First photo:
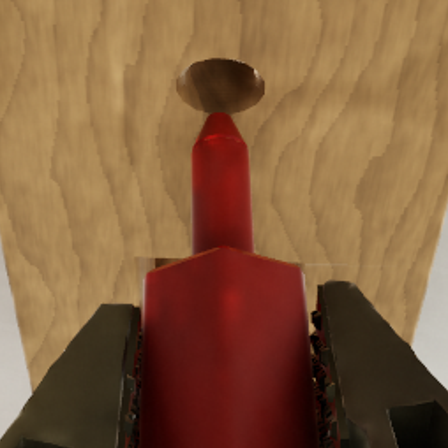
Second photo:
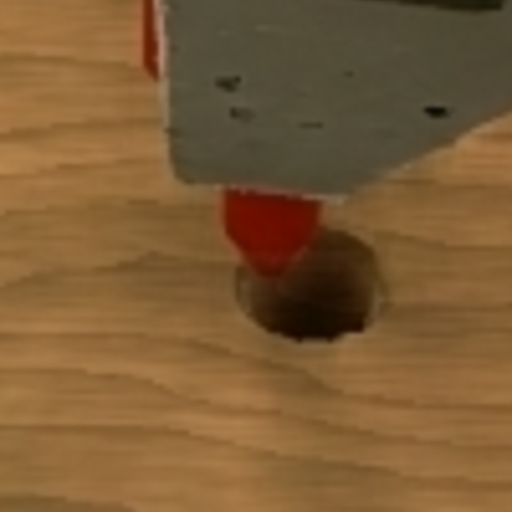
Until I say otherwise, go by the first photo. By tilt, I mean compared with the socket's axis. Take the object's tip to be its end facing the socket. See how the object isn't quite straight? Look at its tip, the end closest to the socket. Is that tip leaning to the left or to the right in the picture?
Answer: Left

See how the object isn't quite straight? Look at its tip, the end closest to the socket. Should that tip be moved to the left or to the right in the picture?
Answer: Right

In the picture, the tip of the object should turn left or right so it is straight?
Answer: right

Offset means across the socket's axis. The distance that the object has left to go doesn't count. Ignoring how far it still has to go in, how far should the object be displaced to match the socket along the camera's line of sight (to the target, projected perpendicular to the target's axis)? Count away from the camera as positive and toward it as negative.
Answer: -3.1 mm
